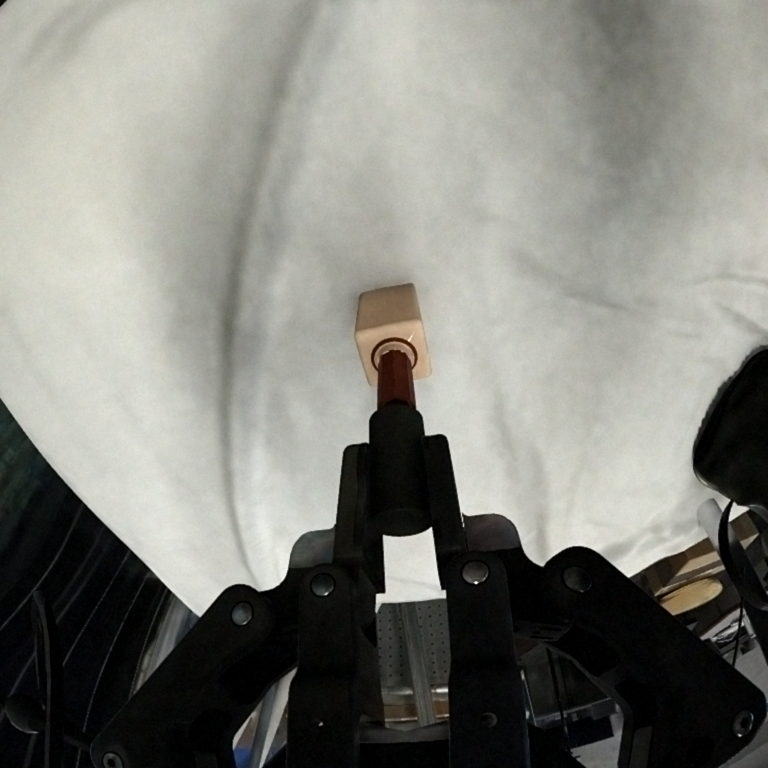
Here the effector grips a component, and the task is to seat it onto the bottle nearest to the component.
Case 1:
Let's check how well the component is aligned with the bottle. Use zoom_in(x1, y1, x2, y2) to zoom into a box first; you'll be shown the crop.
zoom_in(250, 370, 450, 570)
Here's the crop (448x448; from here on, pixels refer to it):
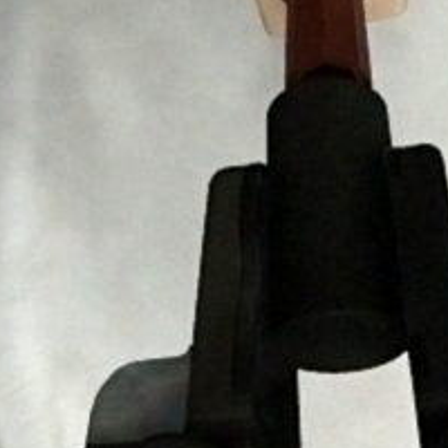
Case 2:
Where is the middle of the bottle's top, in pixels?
[328, 90]
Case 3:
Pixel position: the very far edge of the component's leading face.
[328, 154]
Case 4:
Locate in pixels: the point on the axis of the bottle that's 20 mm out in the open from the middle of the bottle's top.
[333, 190]
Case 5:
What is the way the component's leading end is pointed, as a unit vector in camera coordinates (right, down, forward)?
[-0.03, -0.69, 0.72]
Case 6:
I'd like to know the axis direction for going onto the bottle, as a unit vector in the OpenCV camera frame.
[0.00, -0.58, 0.82]
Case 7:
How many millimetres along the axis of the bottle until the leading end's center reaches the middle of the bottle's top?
6.4 mm
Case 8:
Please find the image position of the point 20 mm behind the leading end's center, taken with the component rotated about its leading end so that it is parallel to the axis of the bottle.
[331, 224]
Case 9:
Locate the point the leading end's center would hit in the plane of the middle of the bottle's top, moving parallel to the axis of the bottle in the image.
[325, 87]
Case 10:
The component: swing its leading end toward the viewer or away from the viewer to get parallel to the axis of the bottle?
Away
